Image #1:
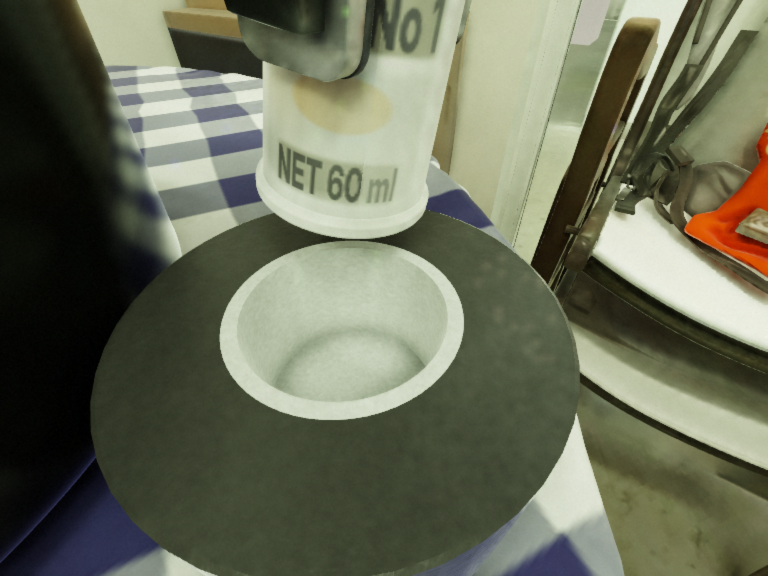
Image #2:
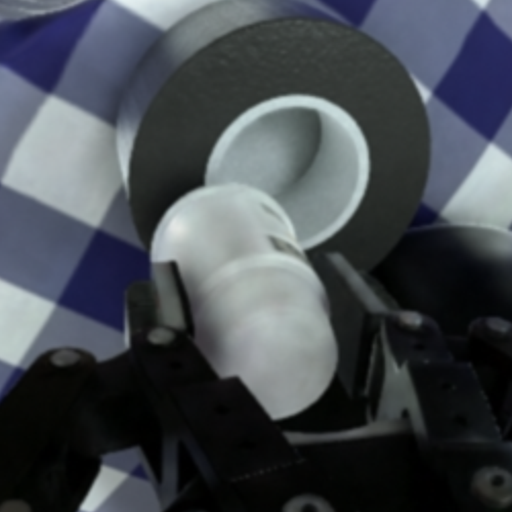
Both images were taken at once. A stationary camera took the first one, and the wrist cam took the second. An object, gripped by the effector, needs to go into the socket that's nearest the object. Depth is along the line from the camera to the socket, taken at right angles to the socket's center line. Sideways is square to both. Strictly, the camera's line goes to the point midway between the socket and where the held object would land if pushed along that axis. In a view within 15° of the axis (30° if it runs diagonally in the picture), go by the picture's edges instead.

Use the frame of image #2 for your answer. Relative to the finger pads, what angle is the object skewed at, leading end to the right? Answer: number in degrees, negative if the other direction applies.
0

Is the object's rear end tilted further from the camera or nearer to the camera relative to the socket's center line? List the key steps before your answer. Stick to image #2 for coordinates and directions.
If it were straight, the object would be seen about 34° from end-on
It's seen about 23° from end-on
Its rear end leans 34 - 23 = 11° nearer to the camera, so its leading end points further from the camera
=> Nearer

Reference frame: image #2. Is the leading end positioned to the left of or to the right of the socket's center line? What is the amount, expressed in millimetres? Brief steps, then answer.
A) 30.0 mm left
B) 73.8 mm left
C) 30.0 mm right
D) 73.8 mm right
Leading end at (223, 253), socket at (289, 179)
Gap along the axis ≈ 16.2 mm
Pushed straight in, it lands at (213, 227)
Its miss has a component of 91.1 px to the left
Scale that way ≈ 3.04 px/mm
Offset = 91.1 / 3.04 = 30.0 mm
=> A

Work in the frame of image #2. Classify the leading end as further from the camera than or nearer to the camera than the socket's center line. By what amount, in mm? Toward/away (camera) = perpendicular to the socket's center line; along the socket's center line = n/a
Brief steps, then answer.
Image #2: leading end at (223, 253), socket at (289, 179)
Image #1: leading end at (344, 188), socket at (344, 309)
Let g be the gap along the axis, d the offset away from image #2's camera, and s the offset to the right in image #2
s ≈ -30.0 mm
In image #2 it looks 6.2 mm out along the axis: 0.51 g + 0.85 d + 0.12 s = 6.2
In image #1 it looks 32.6 mm out along the axis: 0.7 g + 0.12 d - 0.7 s = 32.6
Solving: g = 16.3 mm, d = 1.8 mm
=> Further, 1.8 mm
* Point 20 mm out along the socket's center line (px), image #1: (336, 240)
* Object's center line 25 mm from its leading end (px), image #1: (355, 89)
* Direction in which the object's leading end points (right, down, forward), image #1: [-0.17, 0.70, 0.70]
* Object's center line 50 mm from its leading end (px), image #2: (258, 327)
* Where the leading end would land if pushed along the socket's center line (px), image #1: (348, 237)

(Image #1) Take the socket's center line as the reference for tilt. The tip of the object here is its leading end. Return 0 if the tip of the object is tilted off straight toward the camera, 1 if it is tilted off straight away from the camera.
1
